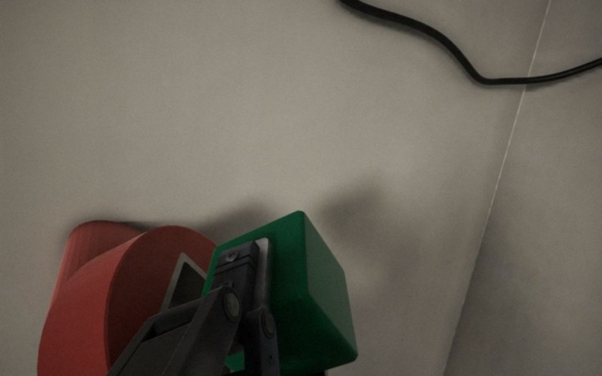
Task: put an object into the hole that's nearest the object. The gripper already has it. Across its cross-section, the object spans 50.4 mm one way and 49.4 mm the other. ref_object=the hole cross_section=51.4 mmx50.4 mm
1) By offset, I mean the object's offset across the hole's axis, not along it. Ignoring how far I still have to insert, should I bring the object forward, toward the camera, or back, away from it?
I should bring it back.
